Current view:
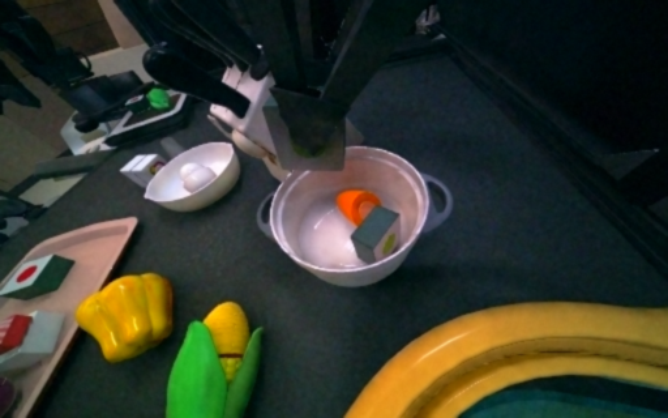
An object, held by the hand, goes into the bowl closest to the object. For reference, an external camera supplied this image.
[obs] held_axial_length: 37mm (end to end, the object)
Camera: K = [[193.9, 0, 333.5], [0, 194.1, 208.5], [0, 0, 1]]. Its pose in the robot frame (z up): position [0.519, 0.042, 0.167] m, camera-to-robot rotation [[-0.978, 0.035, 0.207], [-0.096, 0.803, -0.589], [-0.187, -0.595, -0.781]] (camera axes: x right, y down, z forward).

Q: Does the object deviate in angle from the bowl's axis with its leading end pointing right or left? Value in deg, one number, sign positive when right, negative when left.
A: -8.0
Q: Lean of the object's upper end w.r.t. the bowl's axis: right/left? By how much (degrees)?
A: Right, 8.0°
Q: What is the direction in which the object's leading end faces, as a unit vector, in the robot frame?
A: [0.14, 0.02, -0.99]
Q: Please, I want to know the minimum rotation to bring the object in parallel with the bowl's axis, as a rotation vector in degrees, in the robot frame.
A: [-1, 8, 0]
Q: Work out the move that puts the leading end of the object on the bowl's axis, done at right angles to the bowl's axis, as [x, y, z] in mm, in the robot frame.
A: [-12.6, -0.6, 0.0]
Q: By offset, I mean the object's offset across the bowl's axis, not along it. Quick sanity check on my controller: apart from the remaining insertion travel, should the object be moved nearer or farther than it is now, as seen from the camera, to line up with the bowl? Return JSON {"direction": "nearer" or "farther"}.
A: {"direction": "nearer"}
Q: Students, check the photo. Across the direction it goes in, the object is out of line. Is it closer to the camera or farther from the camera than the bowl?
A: Farther
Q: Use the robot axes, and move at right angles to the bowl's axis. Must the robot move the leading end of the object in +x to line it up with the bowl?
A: No
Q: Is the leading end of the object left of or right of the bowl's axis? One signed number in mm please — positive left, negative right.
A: 12.3
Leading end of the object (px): (315, 159)
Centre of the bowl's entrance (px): (343, 195)
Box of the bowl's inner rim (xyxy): [271, 148, 426, 269]
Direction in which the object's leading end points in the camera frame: [0.05, 0.61, 0.79]
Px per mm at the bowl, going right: 1.3
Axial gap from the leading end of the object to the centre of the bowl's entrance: 35.4 mm
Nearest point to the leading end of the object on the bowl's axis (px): (335, 157)
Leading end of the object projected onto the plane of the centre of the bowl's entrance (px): (327, 196)
